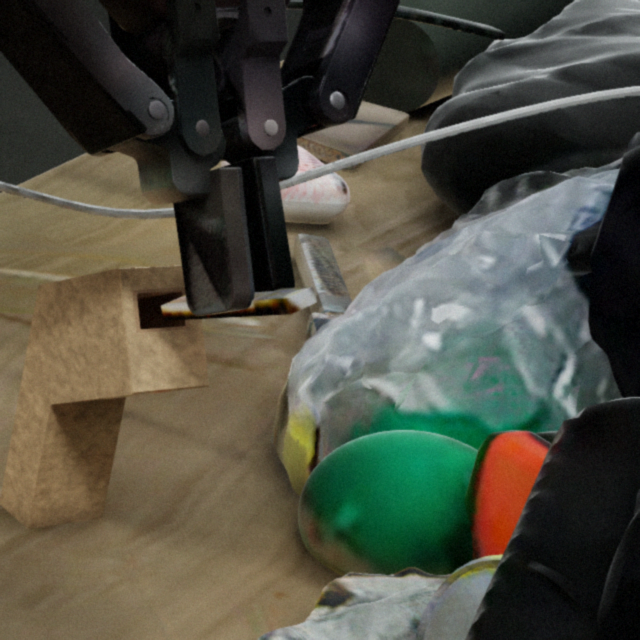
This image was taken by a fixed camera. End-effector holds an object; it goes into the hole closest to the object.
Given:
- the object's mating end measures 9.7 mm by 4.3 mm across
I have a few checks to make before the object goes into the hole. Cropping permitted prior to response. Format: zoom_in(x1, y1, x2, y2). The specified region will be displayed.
zoom_in(120, 260, 230, 370)
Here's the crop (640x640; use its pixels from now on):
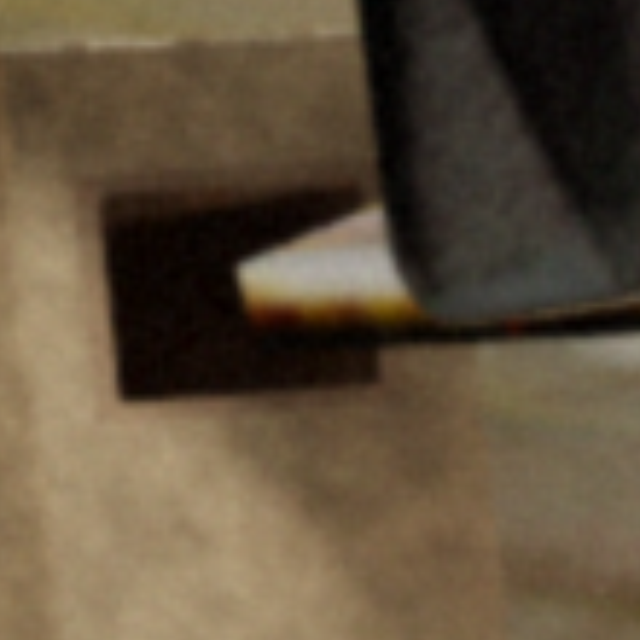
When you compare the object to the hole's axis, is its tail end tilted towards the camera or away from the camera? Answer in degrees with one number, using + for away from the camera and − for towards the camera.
-2
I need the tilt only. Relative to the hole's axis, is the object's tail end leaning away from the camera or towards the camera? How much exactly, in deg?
towards, 2°
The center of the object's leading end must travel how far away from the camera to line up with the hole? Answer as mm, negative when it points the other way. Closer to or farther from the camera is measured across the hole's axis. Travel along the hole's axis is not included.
-0.1
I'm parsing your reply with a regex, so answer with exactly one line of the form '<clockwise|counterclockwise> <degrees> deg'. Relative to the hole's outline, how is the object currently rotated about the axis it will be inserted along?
counterclockwise 16 deg
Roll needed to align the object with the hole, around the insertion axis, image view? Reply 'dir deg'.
cw 16
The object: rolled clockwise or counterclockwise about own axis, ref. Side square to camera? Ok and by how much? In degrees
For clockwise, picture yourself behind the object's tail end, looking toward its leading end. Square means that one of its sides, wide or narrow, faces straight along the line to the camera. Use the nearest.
counterclockwise, 16°
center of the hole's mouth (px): (240, 289)
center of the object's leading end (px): (314, 278)
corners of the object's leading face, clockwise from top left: (223, 266), (378, 202), (404, 289), (250, 354)
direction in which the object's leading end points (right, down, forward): [-0.62, 0.03, 0.78]
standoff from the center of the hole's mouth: 5.7 mm
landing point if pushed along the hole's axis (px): (243, 290)
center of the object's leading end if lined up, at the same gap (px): (311, 277)
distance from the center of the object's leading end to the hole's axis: 0.2 mm
